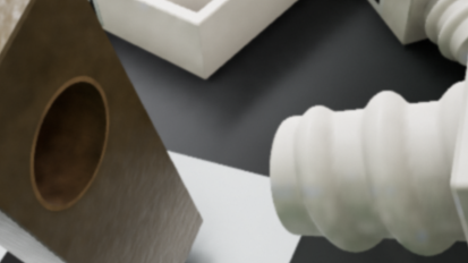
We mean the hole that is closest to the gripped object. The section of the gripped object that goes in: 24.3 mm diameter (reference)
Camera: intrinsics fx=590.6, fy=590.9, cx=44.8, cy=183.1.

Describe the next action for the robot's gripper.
Swing the gripped object's tail end 16° toward the bottom of the picture and 13° to the far side, pivoting on its leading end. Move the gripped object 5 mm toward the bottom of the picture and 2 mm to the far side. Then slide it straight in.
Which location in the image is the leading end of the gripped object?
[294, 175]
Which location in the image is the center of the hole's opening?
[72, 145]
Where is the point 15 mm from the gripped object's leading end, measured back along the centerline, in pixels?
[396, 172]
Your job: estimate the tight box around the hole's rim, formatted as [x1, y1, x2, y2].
[33, 81, 106, 205]
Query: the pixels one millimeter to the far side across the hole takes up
2.5
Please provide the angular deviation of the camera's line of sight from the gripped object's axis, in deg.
68
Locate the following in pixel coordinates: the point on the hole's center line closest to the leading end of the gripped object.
[287, 205]
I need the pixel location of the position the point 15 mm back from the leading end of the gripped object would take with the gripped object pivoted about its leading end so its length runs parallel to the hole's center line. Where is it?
[395, 201]
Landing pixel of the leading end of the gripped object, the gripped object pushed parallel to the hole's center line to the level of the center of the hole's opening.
[74, 120]
